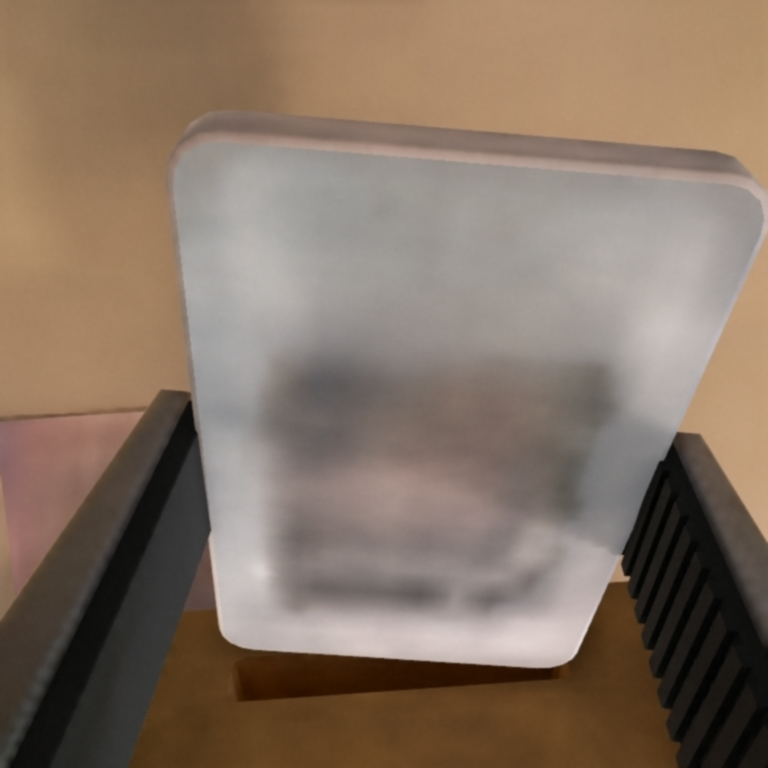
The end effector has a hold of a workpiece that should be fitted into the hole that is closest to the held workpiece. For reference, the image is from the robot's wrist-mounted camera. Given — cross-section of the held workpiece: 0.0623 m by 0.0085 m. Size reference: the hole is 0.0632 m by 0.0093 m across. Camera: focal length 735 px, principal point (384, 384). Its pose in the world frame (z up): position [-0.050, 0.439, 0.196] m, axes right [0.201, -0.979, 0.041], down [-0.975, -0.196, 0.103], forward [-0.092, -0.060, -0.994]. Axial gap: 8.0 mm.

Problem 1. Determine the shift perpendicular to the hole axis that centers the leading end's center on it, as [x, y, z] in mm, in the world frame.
[0.1, -0.2, 0.0]
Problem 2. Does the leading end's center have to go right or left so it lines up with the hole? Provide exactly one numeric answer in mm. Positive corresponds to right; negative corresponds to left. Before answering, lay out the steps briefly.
Leading end at (396, 640), hole at (398, 668)
Gap along the axis ≈ 8.0 mm
Pushed straight in, it lands at (397, 668)
Its miss has a component of 1.0 px left
Scale that way ≈ 5.34 px/mm
Offset = 1.0 / 5.34 = 0.2 mm
=> 0.2
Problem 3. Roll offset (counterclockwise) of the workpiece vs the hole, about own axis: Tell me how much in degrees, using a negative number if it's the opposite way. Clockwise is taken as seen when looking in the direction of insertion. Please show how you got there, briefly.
Across its leading end, its midline runs from (236, 630) to (555, 651)
Matched to the hole, that would run from (234, 641) to (552, 639)
So it's rolled about 5° clockwise
=> -5
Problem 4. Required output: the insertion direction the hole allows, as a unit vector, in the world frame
[-0.86, -0.23, -0.45]
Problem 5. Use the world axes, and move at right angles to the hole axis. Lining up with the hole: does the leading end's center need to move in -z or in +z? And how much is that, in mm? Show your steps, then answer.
Move right ≈ 0.2 mm, along [0.24, -0.97, 0.04]
Move away from the camera ≈ 0.1 mm, along [0.45, 0.07, -0.89]
z: 0.2 × 0.04 + 0.1 × -0.89 = -0.1 mm
=> -z, 0.1 mm
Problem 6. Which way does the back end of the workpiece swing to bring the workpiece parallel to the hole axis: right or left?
left
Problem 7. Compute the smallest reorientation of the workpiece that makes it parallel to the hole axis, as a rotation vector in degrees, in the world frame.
[-4, 6, 5]
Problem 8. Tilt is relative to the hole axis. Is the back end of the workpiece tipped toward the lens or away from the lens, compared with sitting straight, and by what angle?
Toward the lens, 7°
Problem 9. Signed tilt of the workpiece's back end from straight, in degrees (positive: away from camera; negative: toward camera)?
-7°
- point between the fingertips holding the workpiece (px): (423, 446)
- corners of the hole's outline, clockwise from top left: (232, 658), (559, 635), (572, 677), (226, 702)
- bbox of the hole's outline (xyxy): [226, 635, 572, 702]
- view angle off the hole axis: 36°
